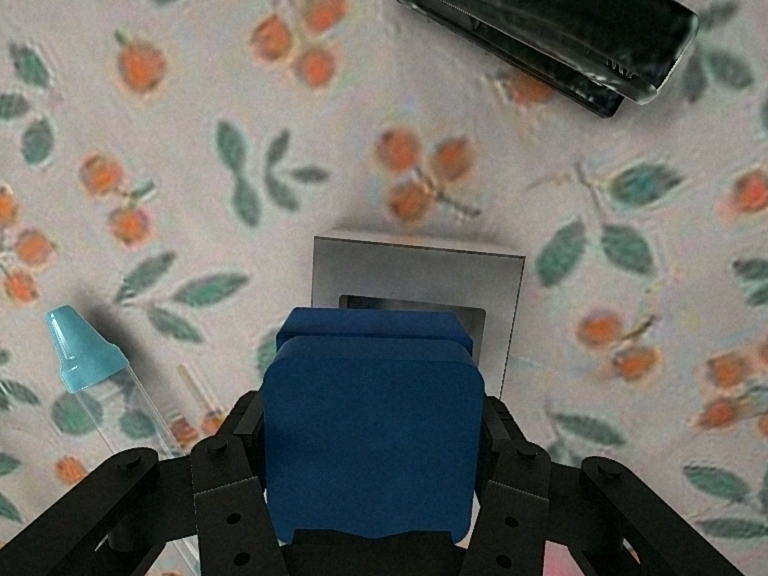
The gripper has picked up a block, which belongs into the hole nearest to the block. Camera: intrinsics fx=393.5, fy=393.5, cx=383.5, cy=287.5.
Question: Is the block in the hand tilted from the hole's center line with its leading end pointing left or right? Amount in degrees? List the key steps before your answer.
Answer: Leading end at (372, 382)
30 mm back along its center line: (371, 423)
If it were straight, that would be at (364, 423)
The difference has a component of 6.4 px right
At about 2.96 px/mm, that's 6.4 / 2.96 = 2.2 mm
Its tail end leans asin(2.2 / 30) = 4° that way, so its leading end points left
Answer: 4° left

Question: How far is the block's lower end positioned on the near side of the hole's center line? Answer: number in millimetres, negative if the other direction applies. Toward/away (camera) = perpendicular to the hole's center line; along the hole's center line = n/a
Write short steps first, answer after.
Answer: Leading end at (372, 382), hole at (405, 368)
Gap along the axis ≈ 21.3 mm
Pushed straight in, it lands at (376, 361)
Its miss has a component of 4.4 px to the near side
Scale that way ≈ 1.99 px/mm
Offset = 4.4 / 1.99 = 2.2 mm
Answer: 2.2

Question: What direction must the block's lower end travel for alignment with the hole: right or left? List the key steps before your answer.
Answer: Leading end at (372, 382), hole at (405, 368)
Gap along the axis ≈ 21.3 mm
Pushed straight in, it lands at (376, 361)
Its miss has a component of 29.9 px left
Scale that way ≈ 2.16 px/mm
Offset = 29.9 / 2.16 = 13.8 mm
Answer: right

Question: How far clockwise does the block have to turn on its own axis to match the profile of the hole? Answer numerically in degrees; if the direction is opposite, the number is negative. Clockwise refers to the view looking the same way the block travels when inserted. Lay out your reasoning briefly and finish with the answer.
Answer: Across its leading end, its midline runs from (294, 380) to (449, 384)
Matched to the hole, that would run from (294, 376) to (449, 388)
So it's rolled about 3° counterclockwise
Answer: 3

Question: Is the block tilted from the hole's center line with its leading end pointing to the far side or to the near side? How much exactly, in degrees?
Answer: 1° to the far side

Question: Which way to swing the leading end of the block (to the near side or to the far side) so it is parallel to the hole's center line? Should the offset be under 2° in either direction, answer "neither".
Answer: neither

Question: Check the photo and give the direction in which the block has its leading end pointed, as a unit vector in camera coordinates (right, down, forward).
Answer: [-0.02, -0.22, 0.97]

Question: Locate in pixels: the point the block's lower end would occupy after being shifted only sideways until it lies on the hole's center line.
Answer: (405, 390)

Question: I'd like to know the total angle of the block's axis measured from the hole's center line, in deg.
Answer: 4
